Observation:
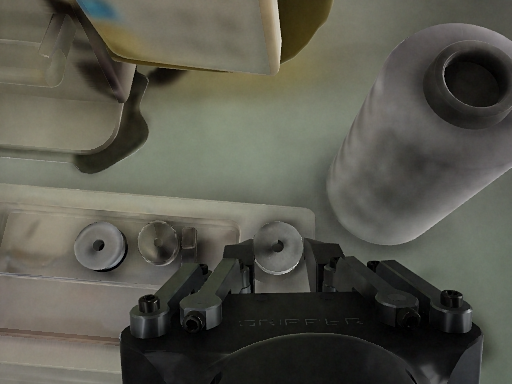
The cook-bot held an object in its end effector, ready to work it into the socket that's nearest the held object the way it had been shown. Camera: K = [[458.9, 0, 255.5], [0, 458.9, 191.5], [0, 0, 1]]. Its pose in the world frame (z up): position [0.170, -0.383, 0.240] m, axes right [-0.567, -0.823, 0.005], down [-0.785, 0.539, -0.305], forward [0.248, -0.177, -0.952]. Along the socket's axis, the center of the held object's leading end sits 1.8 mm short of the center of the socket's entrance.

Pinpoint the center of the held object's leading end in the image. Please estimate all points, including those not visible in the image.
(276, 250)

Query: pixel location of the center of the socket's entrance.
(270, 257)

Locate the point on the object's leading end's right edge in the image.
(301, 250)

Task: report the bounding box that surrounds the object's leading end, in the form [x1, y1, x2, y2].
[252, 226, 301, 274]

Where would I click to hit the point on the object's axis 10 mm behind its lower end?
(277, 246)

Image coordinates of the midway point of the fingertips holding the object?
(277, 243)

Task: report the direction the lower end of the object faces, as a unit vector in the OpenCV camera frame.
[0.00, 0.30, 0.95]

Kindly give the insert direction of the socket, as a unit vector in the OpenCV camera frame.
[-0.01, 0.30, 0.95]

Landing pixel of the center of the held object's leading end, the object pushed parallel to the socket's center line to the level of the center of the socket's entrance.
(276, 250)

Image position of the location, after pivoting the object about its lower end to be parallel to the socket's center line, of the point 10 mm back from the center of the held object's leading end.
(277, 246)

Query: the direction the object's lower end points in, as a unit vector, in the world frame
[0.00, -0.01, -1.00]

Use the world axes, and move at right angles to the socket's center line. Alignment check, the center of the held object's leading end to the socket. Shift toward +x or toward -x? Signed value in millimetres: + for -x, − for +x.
1

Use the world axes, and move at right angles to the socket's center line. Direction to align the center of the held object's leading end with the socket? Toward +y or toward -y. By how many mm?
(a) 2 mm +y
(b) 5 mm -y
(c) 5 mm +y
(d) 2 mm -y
c

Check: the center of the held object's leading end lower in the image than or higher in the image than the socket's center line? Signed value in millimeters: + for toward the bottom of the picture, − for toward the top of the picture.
-3

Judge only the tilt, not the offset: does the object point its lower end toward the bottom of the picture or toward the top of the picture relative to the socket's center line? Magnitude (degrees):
up, 0.4°

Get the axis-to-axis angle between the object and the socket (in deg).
0.6°
